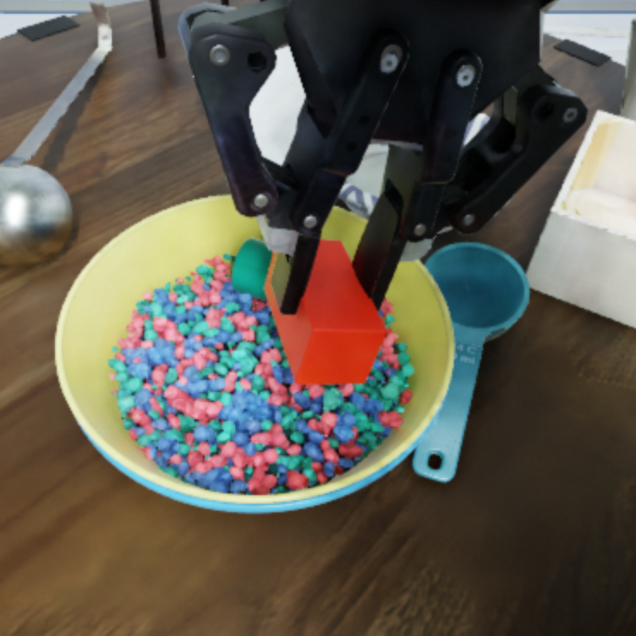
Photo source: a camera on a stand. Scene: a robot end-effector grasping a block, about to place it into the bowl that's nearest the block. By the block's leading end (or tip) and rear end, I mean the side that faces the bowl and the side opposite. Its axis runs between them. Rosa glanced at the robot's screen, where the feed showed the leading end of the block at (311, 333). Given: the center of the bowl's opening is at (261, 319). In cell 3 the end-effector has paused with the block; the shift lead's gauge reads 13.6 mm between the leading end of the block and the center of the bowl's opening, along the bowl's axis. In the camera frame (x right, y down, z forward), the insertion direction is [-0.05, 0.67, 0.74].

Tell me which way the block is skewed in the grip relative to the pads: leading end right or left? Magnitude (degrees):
0 degrees
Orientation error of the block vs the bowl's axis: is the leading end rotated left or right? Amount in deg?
left, 12 degrees
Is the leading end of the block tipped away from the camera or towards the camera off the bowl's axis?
towards
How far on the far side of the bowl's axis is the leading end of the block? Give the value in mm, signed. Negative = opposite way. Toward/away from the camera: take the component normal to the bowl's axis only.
-19.2
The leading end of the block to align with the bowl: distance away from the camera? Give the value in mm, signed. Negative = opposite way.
19.2
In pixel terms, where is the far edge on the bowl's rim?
(268, 200)
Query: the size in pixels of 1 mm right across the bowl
2.2
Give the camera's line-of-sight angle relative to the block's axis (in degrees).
52 degrees
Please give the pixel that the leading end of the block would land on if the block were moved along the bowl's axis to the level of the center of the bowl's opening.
(309, 353)
